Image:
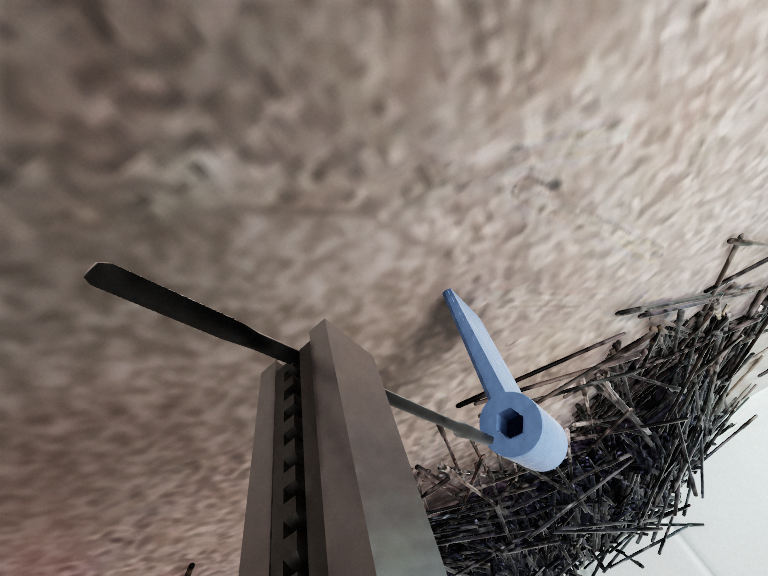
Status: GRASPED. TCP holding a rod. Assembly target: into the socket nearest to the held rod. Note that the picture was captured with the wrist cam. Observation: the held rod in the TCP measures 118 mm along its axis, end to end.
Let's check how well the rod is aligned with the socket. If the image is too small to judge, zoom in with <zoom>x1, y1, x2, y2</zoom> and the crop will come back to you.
<zoom>430, 380, 550, 500</zoom>
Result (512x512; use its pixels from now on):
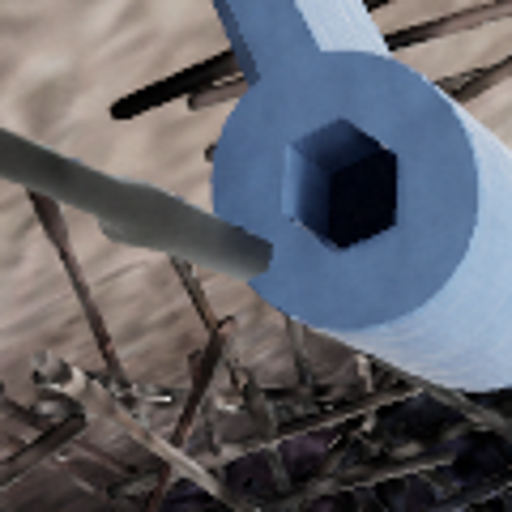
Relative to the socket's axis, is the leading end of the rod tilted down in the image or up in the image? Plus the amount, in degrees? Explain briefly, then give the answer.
Leading end at (255,260)
30 mm back along its center line: (76,182)
If it were straight, that would be at (78,171)
The difference has a component of 10.6 px down in the image
At about 16.65 px/mm, that's 10.6 / 16.65 = 0.6 mm
Its tail end leans asin(0.6 / 30) = 1° that way, so its leading end points up in the image
=> 1 degree up
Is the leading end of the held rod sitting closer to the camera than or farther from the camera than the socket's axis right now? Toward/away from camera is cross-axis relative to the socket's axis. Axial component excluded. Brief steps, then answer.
Leading end at (255,260), socket at (339,184)
Gap along the axis ≈ 2.3 mm
Pushed straight in, it lands at (266,265)
Its miss has a component of 29.5 px farther from the camera
Scale that way ≈ 13.55 px/mm
Offset = 29.5 / 13.55 = 2.2 mm
=> Farther
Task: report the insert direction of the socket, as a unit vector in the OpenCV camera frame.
[0.55, 0.45, 0.71]
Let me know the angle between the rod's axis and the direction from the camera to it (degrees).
22
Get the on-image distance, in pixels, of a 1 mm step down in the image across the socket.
13.6
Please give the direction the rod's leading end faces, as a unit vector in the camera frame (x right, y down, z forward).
[0.55, 0.42, 0.72]
